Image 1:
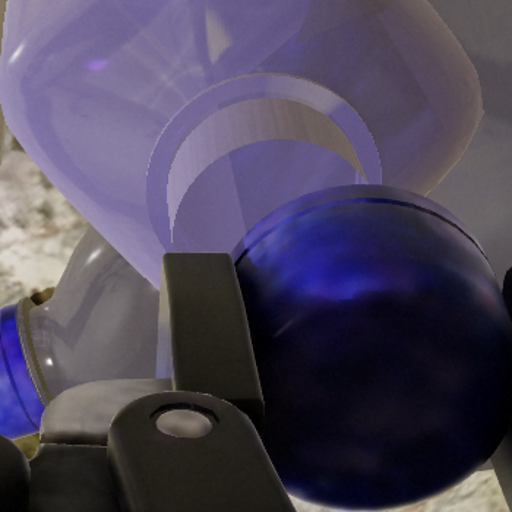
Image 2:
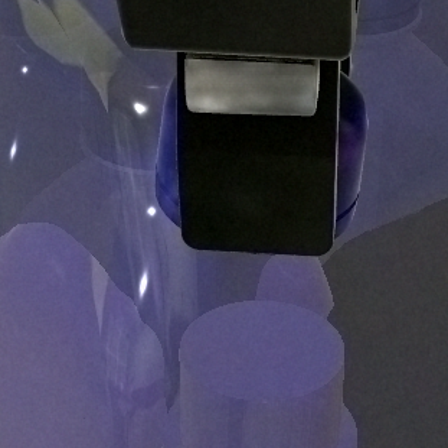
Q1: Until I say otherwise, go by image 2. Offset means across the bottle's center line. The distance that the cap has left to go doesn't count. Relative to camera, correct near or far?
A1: Near
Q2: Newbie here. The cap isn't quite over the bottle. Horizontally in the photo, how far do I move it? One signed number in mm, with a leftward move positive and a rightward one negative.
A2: -1.9 mm
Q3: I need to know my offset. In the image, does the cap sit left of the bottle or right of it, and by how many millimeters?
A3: Left of it, 1.9 mm
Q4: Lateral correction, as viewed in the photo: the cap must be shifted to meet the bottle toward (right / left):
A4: Right
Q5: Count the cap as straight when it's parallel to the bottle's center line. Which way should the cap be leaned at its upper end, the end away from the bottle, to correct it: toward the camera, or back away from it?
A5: Back away from it
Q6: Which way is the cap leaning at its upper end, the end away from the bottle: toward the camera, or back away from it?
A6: Toward the camera
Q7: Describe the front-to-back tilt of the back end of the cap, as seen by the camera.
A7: Leaning toward the camera
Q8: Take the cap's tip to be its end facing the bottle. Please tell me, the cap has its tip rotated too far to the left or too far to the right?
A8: Too far to the left.
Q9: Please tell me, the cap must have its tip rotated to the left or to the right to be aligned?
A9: To the right.
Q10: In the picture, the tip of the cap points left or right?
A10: left
